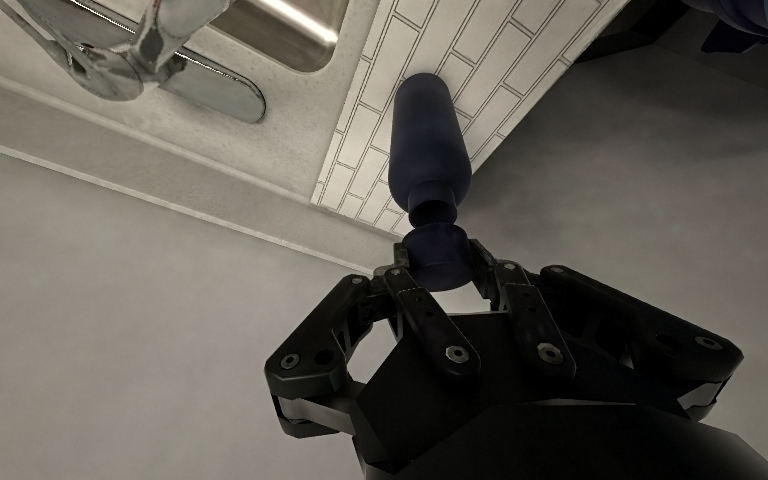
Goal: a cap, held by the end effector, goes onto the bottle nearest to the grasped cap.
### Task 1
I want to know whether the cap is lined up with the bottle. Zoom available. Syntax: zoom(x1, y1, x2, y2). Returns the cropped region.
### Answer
zoom(360, 130, 520, 290)
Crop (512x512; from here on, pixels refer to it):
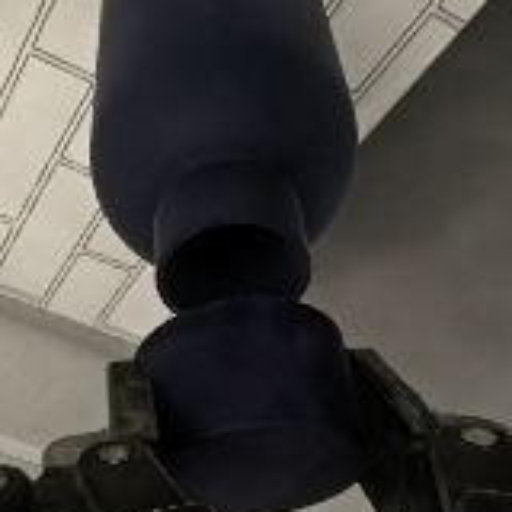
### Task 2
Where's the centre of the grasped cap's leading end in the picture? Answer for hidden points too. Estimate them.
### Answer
(235, 355)
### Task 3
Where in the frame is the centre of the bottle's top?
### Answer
(232, 277)
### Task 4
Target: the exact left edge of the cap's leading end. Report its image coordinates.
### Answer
(132, 370)
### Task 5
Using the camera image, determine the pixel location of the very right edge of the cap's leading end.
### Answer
(341, 341)
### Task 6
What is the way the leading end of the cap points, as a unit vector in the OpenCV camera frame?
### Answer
[-0.04, -0.84, 0.54]
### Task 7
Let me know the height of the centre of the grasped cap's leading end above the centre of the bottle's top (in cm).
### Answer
3.17 cm
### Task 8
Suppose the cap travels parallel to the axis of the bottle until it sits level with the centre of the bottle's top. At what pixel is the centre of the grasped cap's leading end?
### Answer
(225, 252)
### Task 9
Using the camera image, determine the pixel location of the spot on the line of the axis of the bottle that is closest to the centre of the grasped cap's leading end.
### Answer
(242, 380)
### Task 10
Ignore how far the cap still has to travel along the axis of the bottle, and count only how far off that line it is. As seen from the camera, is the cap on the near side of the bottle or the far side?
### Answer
near
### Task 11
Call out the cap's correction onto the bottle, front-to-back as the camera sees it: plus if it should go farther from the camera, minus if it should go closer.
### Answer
+8.2 mm
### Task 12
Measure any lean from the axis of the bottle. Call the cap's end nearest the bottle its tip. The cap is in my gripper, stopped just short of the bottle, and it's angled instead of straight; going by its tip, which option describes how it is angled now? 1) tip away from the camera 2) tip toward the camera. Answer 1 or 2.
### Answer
2
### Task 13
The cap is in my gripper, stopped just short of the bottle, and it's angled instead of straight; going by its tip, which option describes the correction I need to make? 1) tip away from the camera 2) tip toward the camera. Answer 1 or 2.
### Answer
1
